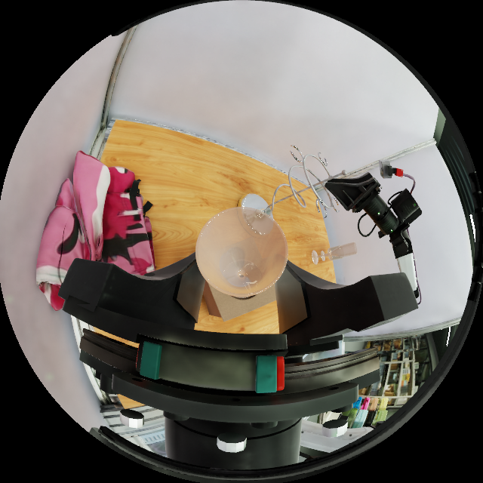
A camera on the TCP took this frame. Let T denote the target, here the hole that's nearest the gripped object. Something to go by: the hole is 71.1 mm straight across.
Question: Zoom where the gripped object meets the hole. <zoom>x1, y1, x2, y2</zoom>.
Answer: <zoom>200, 240, 300, 340</zoom>
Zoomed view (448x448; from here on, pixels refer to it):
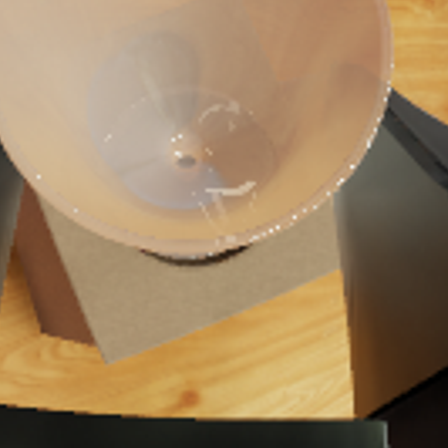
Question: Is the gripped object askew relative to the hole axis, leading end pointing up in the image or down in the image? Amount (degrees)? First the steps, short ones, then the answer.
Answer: Leading end at (186,171)
50 mm back along its center line: (186,159)
If it were straight, that would be at (187,159)
The difference has a component of 0.6 px up in the image
At about 2.96 px/mm, that's 0.6 / 2.96 = 0.2 mm
Its rear end leans asin(0.2 / 50) = 0° that way
So: 0 degrees
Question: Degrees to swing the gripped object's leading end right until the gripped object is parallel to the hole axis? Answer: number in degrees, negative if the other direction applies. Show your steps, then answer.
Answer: Leading end at (186,171)
50 mm back along its center line: (186,159)
If it were straight, that would be at (187,159)
The difference has a component of 1.1 px left
At about 3.0 px/mm, that's 1.1 / 3.0 = 0.4 mm
Its rear end leans asin(0.4 / 50) = 0° that way
So: 0
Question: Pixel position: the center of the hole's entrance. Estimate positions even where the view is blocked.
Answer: (192,179)
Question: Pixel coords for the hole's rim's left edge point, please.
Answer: (103,178)
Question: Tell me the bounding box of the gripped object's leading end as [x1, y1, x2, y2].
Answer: [99, 86, 273, 257]
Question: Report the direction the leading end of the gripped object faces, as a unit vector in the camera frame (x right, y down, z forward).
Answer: [0.00, 0.30, 0.96]
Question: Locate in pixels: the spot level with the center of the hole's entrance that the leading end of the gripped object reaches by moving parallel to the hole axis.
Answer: (186,171)
